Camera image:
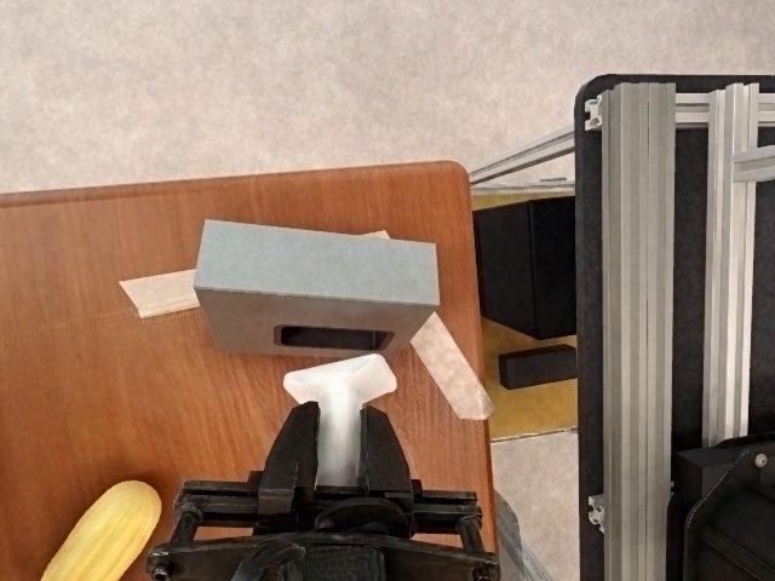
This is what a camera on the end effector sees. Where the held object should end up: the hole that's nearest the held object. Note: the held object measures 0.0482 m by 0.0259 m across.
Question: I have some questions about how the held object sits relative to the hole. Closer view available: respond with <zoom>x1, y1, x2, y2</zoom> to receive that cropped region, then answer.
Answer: <zoom>190, 260, 490, 560</zoom>
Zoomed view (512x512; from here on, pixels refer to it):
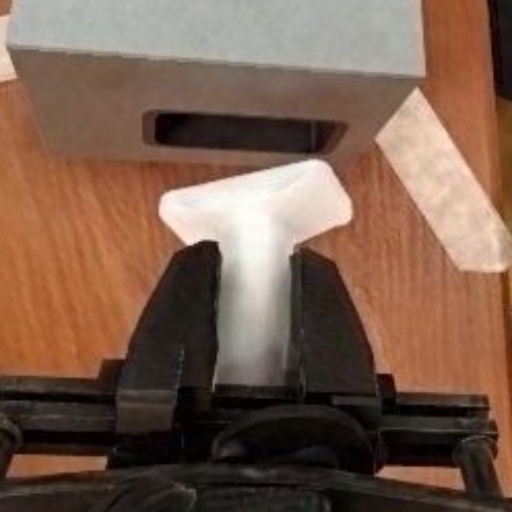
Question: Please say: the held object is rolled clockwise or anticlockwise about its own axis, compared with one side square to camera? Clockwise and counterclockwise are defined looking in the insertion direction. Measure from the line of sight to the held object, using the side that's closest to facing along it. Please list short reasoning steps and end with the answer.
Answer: Across its leading end, its midline runs from x=177, y=216 to x=340, y=181
Square to the camera, that would run from x=167, y=197 to x=344, y=202
So it's rolled about 24° anticlockwise
Answer: anticlockwise
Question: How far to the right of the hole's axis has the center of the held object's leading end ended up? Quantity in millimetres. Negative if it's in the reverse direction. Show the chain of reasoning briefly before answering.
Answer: Leading end at x=257, y=199, hole at x=244, y=134
Gap along the axis ≈ 21.1 mm
Pushed straight in, it lands at x=259, y=126
Its miss has a component of 14.6 px to the right
Scale that way ≈ 3.49 px/mm
Offset = 14.6 / 3.49 = 4.2 mm
Answer: +4.2
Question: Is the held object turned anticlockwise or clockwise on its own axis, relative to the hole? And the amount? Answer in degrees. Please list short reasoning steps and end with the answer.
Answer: Across its leading end, its midline runs from x=177, y=216 to x=340, y=181
Matched to the hole, that would run from x=167, y=191 to x=343, y=207
So it's rolled about 31° anticlockwise
Answer: anticlockwise, 31°
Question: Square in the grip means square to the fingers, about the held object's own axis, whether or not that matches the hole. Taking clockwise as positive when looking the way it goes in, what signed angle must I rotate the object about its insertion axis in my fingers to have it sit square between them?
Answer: 27°
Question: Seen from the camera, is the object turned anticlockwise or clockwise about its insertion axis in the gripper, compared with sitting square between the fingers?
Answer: Anticlockwise
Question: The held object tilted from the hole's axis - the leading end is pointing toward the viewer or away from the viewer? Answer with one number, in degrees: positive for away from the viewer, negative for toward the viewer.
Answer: +18
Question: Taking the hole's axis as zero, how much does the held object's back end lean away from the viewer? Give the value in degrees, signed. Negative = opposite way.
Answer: -18
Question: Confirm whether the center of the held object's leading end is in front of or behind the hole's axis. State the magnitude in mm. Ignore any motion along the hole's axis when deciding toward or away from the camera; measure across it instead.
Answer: in front, 7.0 mm
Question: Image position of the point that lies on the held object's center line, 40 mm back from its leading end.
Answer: x=250, y=344
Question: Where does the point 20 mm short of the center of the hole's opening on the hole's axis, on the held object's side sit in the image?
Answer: x=241, y=202
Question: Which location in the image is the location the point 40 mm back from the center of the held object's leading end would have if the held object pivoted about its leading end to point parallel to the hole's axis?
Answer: x=252, y=357
